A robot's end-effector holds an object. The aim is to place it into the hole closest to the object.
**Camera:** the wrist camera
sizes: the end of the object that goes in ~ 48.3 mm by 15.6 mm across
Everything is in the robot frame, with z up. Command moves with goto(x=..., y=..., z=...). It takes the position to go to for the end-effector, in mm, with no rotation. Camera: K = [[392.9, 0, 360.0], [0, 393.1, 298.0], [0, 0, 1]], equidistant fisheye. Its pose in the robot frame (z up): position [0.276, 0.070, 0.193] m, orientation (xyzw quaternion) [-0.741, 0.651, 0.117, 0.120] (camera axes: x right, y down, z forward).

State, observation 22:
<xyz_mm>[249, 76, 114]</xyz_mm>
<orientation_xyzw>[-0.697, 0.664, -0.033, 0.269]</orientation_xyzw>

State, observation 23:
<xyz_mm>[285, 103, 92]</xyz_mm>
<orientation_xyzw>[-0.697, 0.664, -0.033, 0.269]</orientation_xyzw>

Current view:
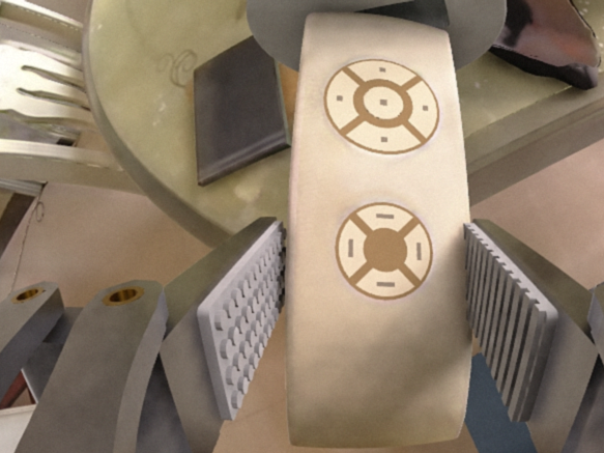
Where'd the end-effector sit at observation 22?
[249, 76, 114]

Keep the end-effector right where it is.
goto(x=285, y=103, z=92)

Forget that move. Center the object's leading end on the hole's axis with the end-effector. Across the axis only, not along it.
goto(x=285, y=103, z=92)
